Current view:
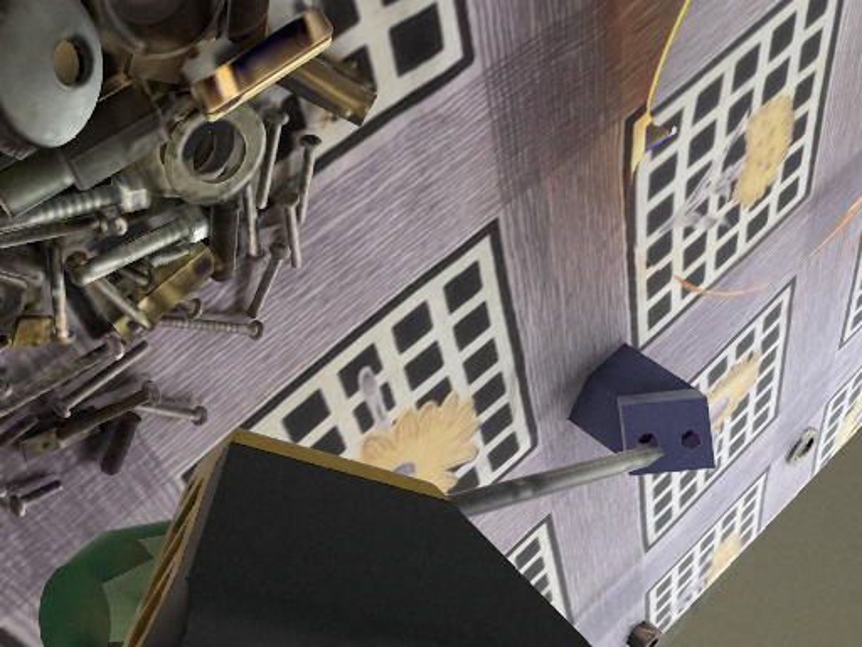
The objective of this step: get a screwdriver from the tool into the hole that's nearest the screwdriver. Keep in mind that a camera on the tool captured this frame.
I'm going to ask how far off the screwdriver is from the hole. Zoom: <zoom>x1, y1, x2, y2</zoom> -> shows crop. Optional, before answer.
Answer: <zoom>590, 350, 760, 520</zoom>
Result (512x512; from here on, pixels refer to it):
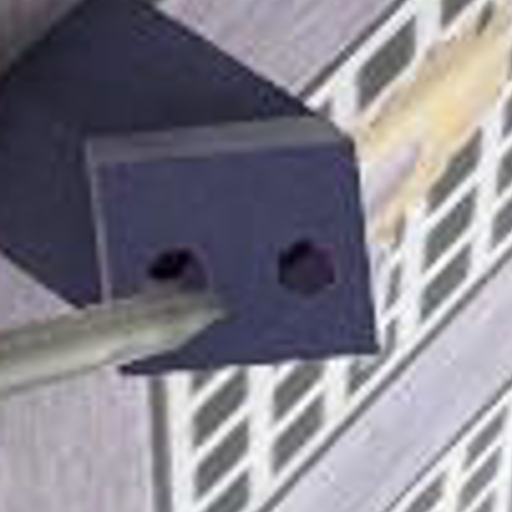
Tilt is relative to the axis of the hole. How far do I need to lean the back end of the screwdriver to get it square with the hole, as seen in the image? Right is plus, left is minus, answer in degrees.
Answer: 24.8°
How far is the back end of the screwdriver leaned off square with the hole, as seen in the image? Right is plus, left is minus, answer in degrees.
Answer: -24.8°
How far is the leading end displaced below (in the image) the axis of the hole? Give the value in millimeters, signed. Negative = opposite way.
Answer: -1
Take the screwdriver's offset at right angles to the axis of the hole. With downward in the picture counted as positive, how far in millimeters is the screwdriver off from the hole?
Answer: -1 mm
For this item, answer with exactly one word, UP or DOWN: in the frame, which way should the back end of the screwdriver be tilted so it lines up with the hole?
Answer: DOWN
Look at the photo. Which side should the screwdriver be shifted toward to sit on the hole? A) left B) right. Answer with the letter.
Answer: A
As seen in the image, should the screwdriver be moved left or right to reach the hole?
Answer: Left
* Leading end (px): (214, 306)
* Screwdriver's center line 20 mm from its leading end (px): (146, 322)
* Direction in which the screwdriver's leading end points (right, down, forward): [0.54, 0.02, 0.84]
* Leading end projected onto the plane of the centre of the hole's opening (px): (195, 271)
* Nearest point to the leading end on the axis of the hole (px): (194, 317)
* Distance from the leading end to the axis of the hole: 2 mm
